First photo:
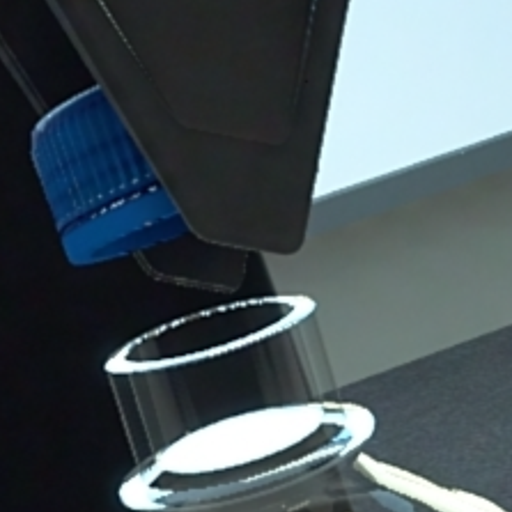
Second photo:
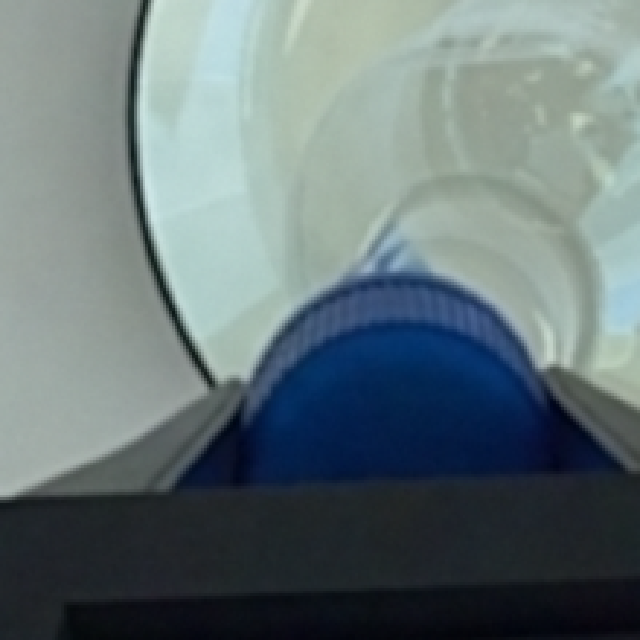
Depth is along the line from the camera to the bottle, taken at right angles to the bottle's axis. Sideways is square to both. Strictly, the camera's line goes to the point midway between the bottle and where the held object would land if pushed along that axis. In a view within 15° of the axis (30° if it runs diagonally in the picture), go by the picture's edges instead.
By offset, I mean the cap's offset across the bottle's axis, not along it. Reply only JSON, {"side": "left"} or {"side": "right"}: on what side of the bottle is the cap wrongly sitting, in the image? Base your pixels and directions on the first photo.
{"side": "right"}
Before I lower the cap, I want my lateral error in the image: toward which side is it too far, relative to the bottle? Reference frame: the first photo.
The right.
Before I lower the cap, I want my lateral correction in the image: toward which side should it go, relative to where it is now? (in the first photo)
The left.
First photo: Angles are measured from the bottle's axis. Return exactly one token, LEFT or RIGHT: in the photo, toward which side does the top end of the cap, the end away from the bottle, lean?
LEFT
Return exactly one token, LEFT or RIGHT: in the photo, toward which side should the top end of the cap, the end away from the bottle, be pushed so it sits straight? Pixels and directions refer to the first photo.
RIGHT
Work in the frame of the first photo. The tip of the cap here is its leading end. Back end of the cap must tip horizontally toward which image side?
Right
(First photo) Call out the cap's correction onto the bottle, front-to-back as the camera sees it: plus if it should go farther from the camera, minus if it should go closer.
+2.2 mm
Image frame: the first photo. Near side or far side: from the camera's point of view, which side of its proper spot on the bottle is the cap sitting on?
Near side
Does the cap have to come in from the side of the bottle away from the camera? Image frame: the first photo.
No
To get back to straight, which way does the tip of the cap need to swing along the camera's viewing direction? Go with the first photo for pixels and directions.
Away from the camera
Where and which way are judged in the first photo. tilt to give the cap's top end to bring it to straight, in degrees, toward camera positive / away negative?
+13.7°
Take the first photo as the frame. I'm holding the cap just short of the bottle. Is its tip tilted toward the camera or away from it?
Toward the camera.
